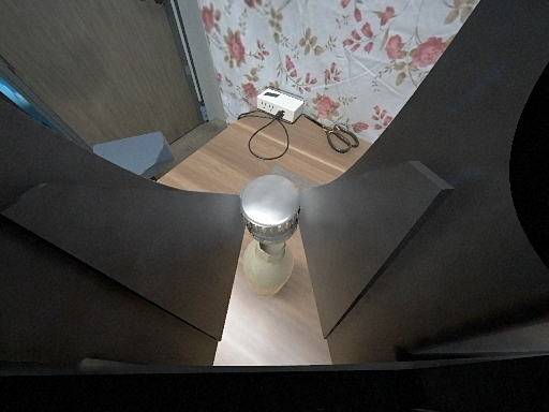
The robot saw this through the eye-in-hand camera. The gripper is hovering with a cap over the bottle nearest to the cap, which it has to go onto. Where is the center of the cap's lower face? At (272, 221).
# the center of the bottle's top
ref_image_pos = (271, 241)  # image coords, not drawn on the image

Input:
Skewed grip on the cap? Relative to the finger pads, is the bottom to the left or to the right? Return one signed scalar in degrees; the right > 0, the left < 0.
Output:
-1
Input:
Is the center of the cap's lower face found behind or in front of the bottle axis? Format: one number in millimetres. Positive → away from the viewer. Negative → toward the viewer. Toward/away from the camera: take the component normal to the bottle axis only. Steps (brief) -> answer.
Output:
Bottom at (272, 221), bottle at (271, 241)
Gap along the axis ≈ 54.4 mm
Pushed straight on, it lands at (269, 247)
Its miss has a component of 6.4 px toward the viewer
Scale that way ≈ 1.03 px/mm
Offset = 6.4 / 1.03 = 6.2 mm
Answer: -6.2
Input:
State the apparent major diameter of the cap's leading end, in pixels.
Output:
50 px
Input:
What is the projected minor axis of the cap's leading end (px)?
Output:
45 px
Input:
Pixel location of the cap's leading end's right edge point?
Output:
(297, 223)
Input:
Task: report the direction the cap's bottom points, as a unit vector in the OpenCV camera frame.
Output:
[0.05, 0.50, 0.87]
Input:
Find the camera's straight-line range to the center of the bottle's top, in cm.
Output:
16.7 cm
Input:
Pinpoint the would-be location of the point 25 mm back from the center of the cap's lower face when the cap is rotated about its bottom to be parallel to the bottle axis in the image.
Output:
(275, 200)
